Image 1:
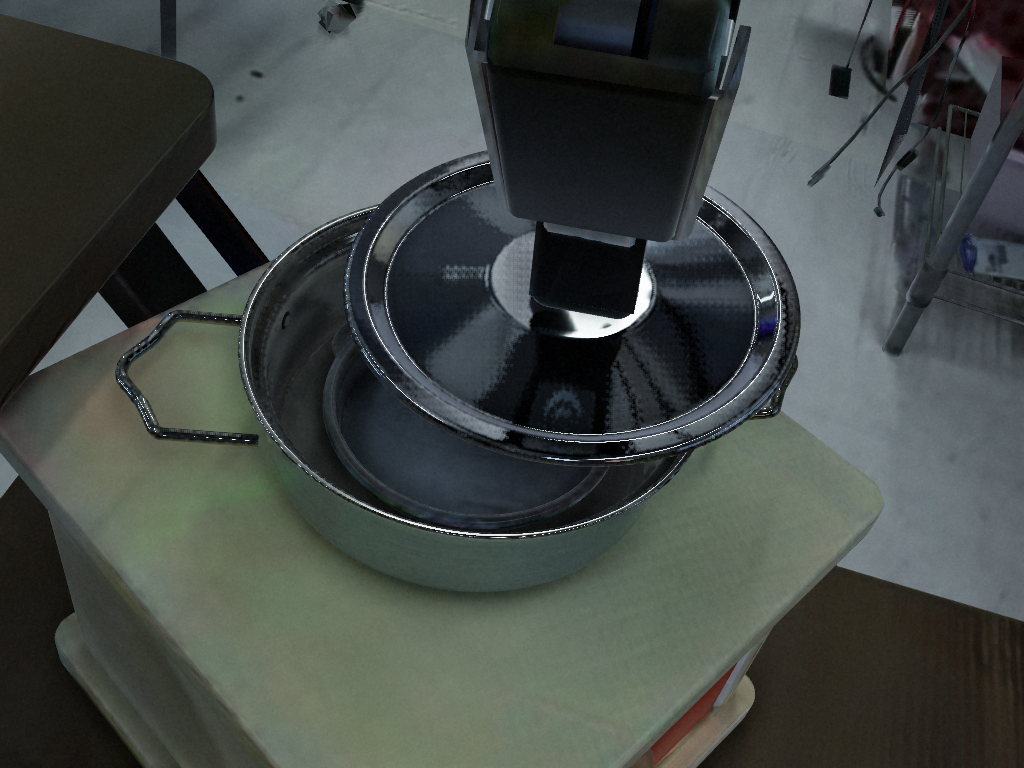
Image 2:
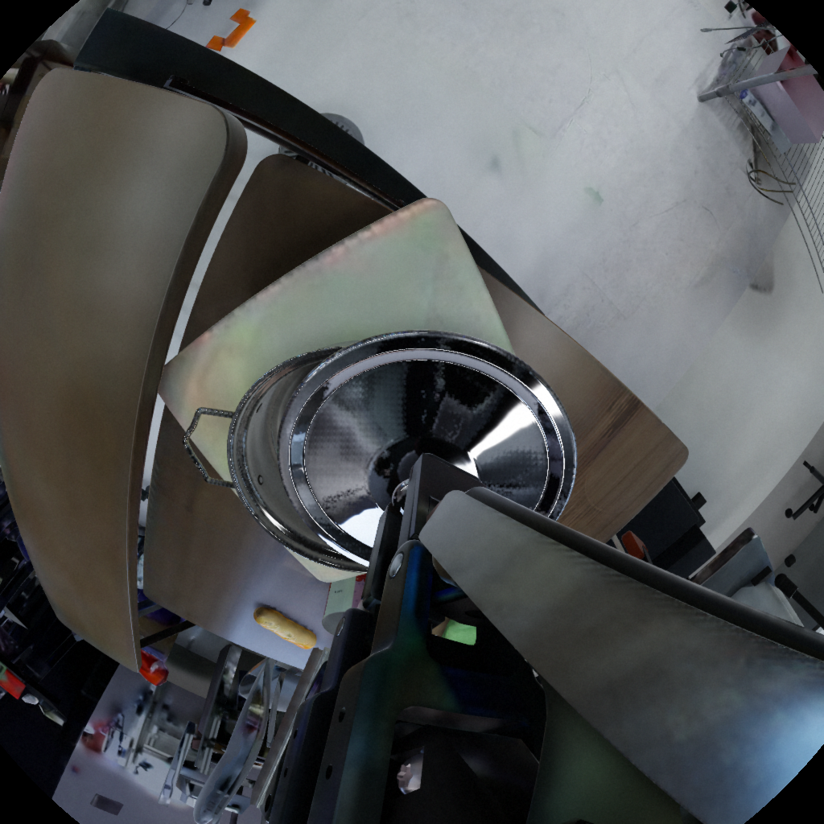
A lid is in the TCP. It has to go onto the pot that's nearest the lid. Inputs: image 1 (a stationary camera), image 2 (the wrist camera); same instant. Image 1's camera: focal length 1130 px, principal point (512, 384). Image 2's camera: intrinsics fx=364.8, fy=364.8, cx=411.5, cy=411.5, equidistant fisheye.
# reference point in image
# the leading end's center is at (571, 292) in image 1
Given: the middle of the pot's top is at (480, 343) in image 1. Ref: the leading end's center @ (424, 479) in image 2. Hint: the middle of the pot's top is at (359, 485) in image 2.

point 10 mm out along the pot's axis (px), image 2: (355, 504)
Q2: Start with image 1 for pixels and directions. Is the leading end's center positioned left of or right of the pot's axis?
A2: right
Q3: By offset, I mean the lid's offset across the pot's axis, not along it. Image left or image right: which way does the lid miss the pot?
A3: Image right
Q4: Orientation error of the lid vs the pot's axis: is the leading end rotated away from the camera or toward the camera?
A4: away
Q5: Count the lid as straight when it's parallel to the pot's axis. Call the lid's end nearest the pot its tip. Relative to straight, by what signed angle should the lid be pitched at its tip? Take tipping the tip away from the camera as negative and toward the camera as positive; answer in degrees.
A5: +2°
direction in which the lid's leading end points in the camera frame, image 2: [0.09, -0.45, 0.89]
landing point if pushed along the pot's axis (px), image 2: (424, 470)
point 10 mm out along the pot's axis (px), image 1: (486, 309)
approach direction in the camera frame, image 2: [0.01, -0.45, 0.89]
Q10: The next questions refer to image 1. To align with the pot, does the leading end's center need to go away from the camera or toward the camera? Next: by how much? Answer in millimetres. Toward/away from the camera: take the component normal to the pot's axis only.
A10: toward, 16.2 mm
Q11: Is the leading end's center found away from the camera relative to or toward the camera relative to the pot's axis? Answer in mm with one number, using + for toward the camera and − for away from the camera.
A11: -16.2
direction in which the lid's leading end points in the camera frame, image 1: [-0.06, 0.67, 0.74]
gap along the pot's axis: 5.1 mm
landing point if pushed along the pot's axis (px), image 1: (567, 309)
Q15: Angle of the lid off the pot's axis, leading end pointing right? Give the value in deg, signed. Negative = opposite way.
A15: +4
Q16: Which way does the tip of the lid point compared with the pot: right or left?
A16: Right
